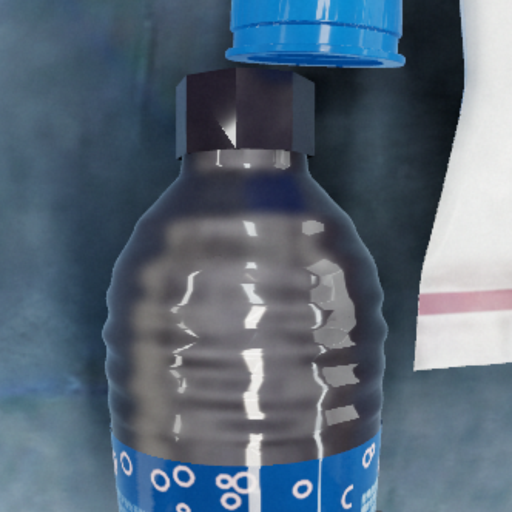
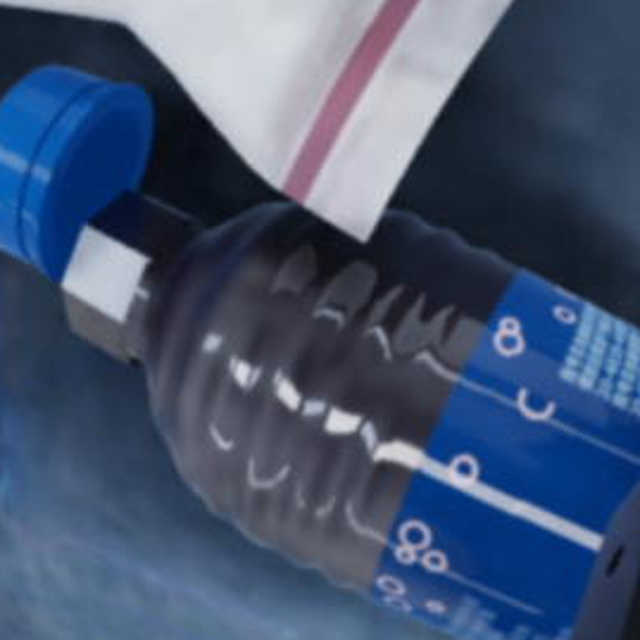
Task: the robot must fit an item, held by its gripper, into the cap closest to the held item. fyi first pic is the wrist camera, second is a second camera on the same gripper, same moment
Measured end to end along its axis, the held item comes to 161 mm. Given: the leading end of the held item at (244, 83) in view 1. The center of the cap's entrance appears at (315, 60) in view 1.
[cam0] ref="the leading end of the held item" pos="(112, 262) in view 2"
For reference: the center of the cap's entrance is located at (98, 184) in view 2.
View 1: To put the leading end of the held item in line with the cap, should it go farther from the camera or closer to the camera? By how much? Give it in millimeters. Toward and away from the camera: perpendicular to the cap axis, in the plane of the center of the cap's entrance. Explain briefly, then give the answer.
View 1: leading end at (244, 83), cap at (315, 60)
View 2: leading end at (112, 262), cap at (98, 184)
Let g be the gap along the axis, d the offset away from view 1's camera, and s the offset to the right in view 1
s ≈ -13.0 mm
In view 1 it looks 4.9 mm out along the axis: 1.0 g + 0.08 d = 4.9
In view 2 it looks 7.8 mm out along the axis: 0.88 g + 0.45 d - 0.17 s = 7.8
Solving: g = 4.6 mm, d = 3.4 mm
So: Closer, 3.4 mm
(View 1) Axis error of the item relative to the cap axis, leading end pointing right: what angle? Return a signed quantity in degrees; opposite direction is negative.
-1
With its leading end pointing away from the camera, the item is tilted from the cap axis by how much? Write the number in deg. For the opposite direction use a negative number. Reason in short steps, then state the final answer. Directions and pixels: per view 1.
If it were straight, the item would be seen about 88° from end-on
It's seen about 77° from end-on
Its rear end leans 88 - 77 = 11° closer to the camera, so its leading end points farther from the camera
So: +11
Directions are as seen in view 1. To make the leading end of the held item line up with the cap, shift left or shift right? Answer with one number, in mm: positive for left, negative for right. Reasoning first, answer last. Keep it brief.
Leading end at (244, 83), cap at (315, 60)
Gap along the axis ≈ 4.7 mm
Pushed straight in, it lands at (244, 60)
Its miss has a component of 70.4 px left
Scale that way ≈ 5.42 px/mm
Offset = 70.4 / 5.42 = 13.0 mm
So: -13.0
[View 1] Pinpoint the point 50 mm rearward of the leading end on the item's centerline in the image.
(245, 334)
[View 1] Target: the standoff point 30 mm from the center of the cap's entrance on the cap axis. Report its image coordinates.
(310, 211)
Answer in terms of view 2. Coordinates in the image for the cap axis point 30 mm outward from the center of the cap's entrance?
(247, 246)
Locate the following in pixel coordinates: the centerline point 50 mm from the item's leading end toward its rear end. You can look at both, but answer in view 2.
(346, 385)
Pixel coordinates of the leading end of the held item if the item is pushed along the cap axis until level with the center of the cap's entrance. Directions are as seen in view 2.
(91, 253)
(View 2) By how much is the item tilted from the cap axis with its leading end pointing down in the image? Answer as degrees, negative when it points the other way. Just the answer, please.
-4
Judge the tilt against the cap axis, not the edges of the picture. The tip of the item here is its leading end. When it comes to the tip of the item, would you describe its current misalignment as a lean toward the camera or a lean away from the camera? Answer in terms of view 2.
Away
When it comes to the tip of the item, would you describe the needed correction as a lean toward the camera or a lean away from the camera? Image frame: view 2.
Toward
